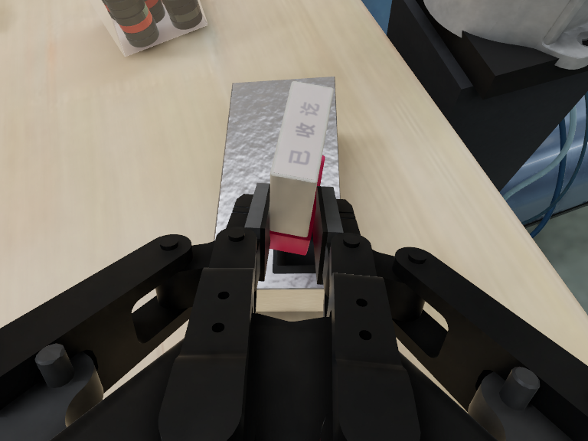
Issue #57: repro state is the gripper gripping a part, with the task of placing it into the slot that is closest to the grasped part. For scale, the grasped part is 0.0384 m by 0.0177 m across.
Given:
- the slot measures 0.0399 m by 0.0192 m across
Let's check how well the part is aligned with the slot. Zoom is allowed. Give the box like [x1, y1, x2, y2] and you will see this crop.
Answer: [150, 50, 440, 340]
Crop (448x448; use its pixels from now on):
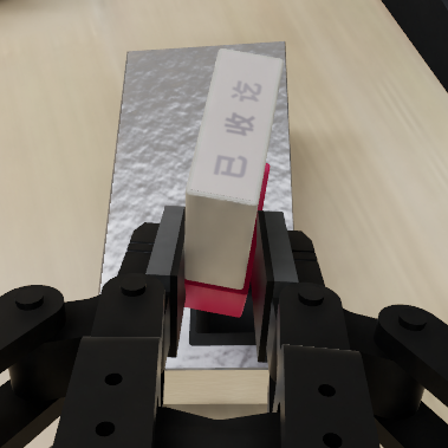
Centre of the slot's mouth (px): x=226, y=274
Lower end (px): x=222, y=251
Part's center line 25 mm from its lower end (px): x=226, y=215
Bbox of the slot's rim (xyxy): [195, 219, 257, 333]
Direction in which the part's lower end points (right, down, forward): [-0.04, 0.35, 0.94]
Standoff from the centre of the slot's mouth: 16.7 mm
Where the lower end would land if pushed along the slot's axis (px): x=227, y=273

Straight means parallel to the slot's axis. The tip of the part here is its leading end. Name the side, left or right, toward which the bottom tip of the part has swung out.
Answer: left

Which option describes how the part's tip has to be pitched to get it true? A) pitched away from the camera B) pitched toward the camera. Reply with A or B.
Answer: B

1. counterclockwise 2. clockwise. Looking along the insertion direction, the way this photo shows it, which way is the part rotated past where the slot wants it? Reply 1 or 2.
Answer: 2

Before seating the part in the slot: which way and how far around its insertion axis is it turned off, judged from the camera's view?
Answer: clockwise 10°

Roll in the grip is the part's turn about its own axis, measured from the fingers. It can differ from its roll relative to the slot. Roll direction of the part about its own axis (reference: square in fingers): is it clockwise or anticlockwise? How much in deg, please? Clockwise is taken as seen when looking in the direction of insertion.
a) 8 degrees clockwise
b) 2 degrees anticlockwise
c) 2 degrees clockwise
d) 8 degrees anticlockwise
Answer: a
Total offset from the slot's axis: 0.3 mm
